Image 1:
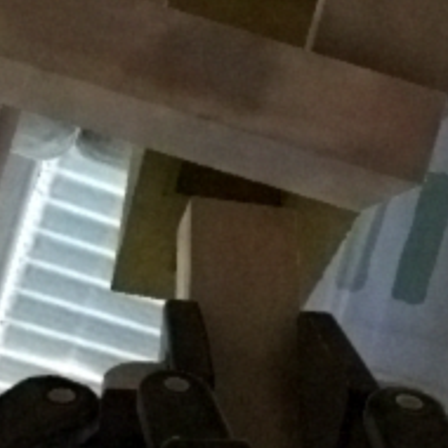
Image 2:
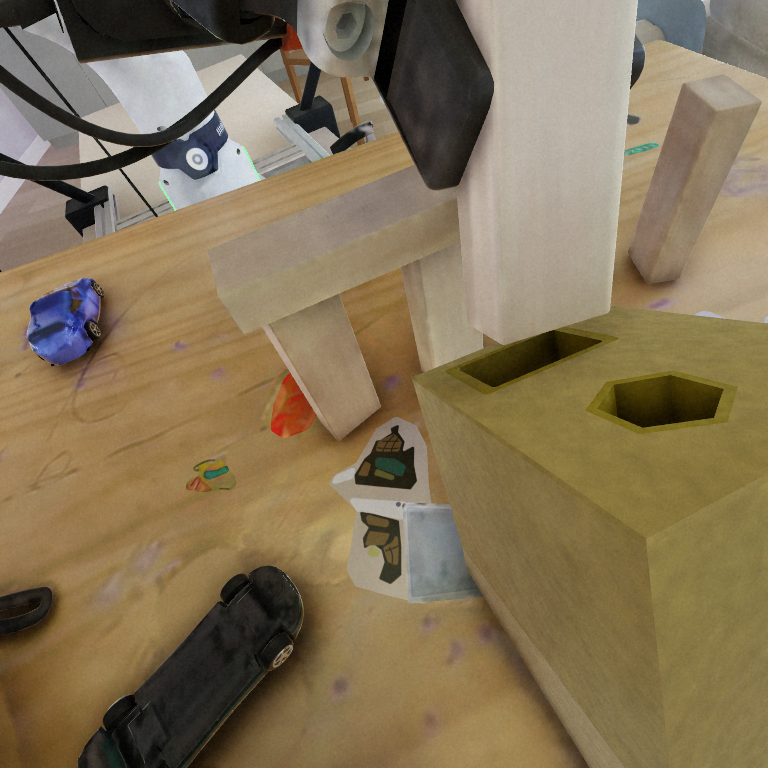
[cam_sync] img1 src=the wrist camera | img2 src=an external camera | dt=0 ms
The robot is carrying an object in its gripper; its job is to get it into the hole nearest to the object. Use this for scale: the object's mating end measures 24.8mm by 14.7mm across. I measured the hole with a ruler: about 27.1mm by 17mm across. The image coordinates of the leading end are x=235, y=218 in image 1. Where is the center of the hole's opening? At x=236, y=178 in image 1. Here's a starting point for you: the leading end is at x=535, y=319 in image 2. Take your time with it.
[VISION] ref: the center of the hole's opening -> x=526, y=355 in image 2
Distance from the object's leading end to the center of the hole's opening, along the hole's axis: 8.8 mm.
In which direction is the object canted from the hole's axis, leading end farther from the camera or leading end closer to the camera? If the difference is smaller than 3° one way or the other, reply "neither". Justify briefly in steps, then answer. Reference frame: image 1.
If it were straight, the object would be seen about 47° from end-on
It's seen about 57° from end-on
Its rear end leans 57 - 47 = 10° farther from the camera, so its leading end points closer to the camera
Answer: closer
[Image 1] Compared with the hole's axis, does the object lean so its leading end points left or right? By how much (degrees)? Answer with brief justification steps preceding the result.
Leading end at x=235, y=218
50 mm back along its center line: x=236, y=419
If it were straight, that would be at x=228, y=400
The difference has a component of 8.9 px right
At about 4.96 px/mm, that's 8.9 / 4.96 = 1.8 mm
Its rear end leans asin(1.8 / 50) = 2° that way, so its leading end points left
Answer: left, 2°
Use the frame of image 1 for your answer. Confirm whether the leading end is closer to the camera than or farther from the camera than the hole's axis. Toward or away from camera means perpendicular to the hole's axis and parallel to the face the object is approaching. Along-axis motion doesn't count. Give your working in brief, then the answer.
Image 1: leading end at x=235, y=218, hole at x=236, y=178
Image 2: leading end at x=535, y=319, hole at x=526, y=355
Let g be the gap along the axis, d the offset away from image 1's camera, and s the offset to the right in image 1
s ≈ 0.1 mm
In image 1 it looks 9.3 mm out along the axis: 0.7 g + 0.72 d = 9.3
In image 2 it looks 7.1 mm out along the axis: 0.93 g - 0.25 d + 0.25 s = 7.1
Solving: g = 8.8 mm, d = 4.4 mm
Answer: farther
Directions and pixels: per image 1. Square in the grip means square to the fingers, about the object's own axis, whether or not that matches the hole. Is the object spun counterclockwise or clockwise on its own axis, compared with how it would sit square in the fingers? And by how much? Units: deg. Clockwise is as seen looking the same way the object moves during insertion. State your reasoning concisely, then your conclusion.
Across its leading end, its midline runs from x=184, y=211 to x=286, y=224
Square in the fingers, that would run from x=183, y=214 to x=287, y=222
So it's rolled about 5° clockwise
Answer: clockwise, 5°
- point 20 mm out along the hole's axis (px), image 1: x=234, y=241
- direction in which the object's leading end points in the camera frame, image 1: [0.08, -0.90, 0.42]
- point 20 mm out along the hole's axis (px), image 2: x=509, y=268
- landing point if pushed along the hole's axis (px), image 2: x=542, y=357
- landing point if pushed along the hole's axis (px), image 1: x=236, y=191
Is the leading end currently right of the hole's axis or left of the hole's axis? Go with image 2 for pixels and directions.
right
